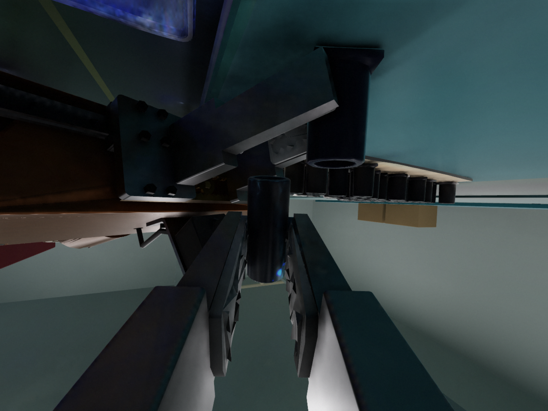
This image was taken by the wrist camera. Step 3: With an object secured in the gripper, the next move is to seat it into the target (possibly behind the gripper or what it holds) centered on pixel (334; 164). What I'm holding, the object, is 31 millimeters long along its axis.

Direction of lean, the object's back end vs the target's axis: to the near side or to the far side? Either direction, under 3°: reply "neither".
far side
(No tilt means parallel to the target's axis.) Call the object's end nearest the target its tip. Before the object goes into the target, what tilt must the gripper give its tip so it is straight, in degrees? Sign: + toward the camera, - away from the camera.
-12°
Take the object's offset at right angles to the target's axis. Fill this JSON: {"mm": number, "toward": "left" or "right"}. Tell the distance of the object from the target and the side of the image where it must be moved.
{"mm": 20.1, "toward": "right"}
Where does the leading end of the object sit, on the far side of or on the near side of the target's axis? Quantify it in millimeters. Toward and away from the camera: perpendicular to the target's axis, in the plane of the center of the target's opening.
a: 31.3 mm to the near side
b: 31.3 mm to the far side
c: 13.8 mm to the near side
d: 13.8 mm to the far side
c
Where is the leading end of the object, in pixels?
[269, 177]
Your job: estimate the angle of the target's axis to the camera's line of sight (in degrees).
80
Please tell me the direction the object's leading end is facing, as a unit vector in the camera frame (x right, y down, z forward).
[0.04, -0.97, -0.23]
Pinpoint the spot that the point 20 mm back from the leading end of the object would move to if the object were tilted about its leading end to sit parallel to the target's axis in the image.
[266, 245]
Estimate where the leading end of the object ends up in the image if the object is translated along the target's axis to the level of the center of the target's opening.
[270, 154]
